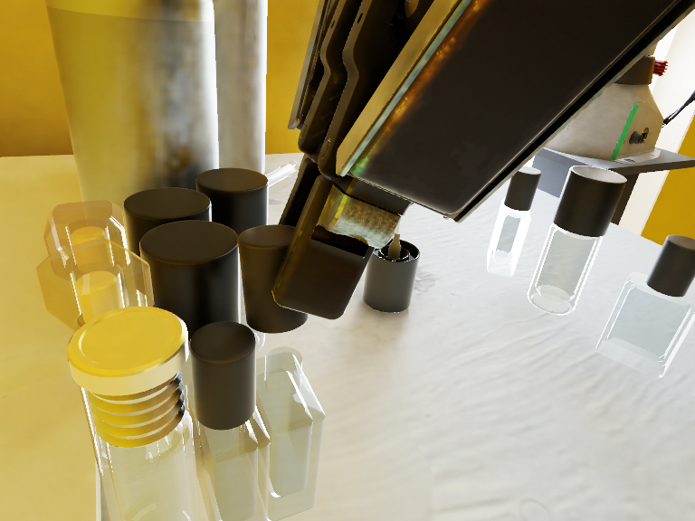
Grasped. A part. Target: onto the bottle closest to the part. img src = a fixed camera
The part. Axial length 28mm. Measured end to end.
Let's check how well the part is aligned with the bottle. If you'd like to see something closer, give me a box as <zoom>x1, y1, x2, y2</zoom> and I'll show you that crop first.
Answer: <zoom>140, 150, 390, 400</zoom>
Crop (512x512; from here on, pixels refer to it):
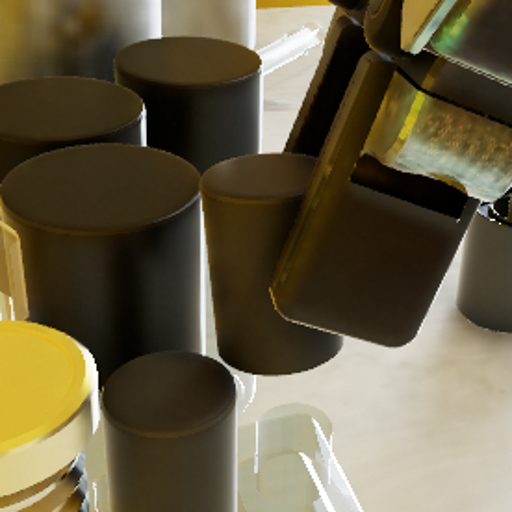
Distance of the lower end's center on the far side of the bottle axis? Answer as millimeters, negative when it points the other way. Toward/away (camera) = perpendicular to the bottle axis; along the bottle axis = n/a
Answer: -2
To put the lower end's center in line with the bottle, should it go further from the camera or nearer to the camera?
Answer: further
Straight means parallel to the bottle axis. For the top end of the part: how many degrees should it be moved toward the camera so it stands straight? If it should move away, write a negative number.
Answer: +6°
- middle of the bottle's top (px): (294, 427)
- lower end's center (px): (281, 341)
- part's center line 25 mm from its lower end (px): (269, 189)
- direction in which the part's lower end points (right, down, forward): [0.01, 0.91, 0.41]
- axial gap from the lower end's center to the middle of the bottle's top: 18 mm
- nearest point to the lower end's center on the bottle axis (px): (298, 335)
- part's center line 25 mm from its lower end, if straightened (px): (286, 197)
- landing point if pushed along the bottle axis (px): (278, 434)
